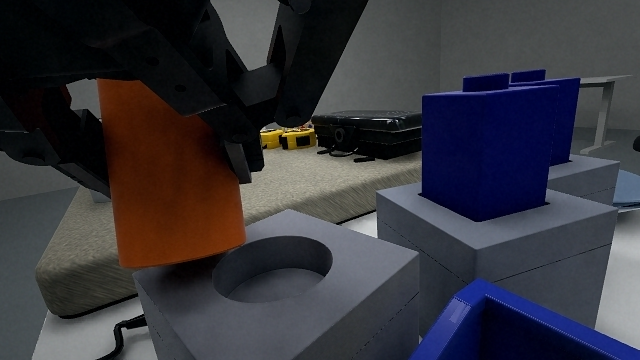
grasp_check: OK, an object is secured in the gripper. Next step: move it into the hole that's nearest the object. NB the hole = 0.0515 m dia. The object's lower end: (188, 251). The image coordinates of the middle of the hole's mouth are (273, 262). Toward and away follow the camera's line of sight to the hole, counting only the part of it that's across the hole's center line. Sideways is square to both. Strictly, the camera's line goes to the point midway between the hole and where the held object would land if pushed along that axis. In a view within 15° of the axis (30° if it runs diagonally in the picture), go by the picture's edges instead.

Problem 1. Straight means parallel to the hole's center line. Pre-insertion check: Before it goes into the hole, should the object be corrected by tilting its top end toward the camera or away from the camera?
Its top end should be tilted 17° toward the camera.
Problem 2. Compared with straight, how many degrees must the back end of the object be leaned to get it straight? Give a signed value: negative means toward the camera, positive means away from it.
-17°
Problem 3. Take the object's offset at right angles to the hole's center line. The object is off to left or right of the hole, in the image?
Left
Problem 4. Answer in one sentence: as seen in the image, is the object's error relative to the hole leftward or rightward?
Its error is leftward.
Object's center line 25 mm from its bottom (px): (180, 192)
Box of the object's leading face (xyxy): [120, 238, 246, 269]
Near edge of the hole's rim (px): (288, 297)
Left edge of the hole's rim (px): (211, 279)
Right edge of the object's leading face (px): (246, 240)
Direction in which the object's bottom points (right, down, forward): [0.14, 0.99, -0.02]
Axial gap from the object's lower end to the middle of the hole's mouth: 11.4 mm
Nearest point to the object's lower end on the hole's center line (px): (269, 239)
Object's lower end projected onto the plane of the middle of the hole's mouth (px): (193, 275)
